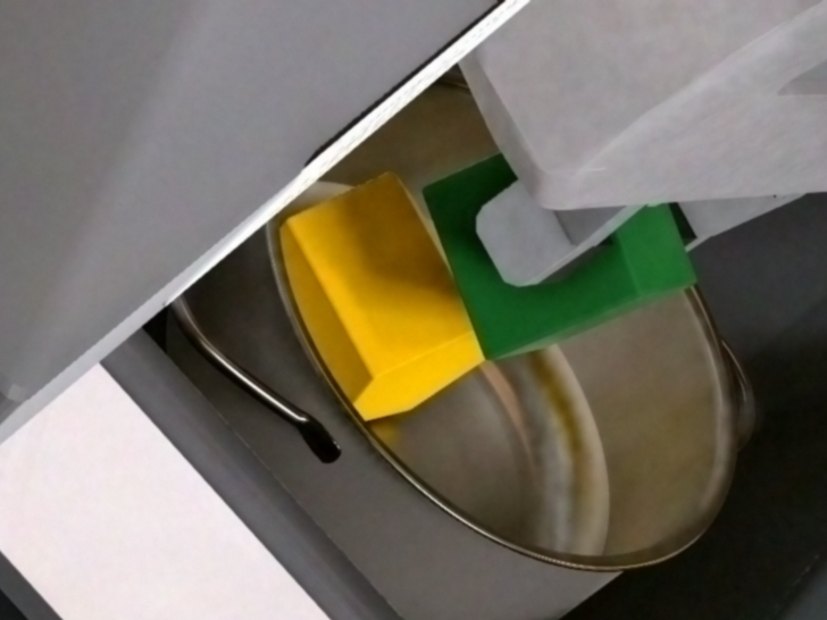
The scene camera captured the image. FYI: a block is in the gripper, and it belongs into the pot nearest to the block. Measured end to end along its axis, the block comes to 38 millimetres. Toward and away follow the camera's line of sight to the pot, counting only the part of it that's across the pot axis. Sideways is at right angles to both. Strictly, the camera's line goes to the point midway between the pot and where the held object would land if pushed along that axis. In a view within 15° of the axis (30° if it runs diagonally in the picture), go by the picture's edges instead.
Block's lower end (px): (483, 269)
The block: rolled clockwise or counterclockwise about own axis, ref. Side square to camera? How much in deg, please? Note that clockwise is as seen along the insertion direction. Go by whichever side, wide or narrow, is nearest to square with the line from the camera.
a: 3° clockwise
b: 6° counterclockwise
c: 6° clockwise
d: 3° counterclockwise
c
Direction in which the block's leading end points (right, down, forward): [-0.81, 0.33, 0.49]
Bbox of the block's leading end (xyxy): [418, 178, 546, 362]
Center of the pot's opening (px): (510, 309)
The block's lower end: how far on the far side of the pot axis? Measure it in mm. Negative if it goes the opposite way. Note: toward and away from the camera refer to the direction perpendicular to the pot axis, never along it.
-14
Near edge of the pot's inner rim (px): (374, 428)
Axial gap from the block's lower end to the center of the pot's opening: 12 mm
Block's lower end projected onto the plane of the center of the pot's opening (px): (447, 300)
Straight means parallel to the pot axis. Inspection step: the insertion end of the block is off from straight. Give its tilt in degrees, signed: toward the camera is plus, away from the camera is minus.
7°
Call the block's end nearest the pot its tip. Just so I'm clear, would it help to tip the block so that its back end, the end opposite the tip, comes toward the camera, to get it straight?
Yes
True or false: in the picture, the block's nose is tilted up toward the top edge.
True
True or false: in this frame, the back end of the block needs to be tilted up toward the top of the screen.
True
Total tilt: 17°
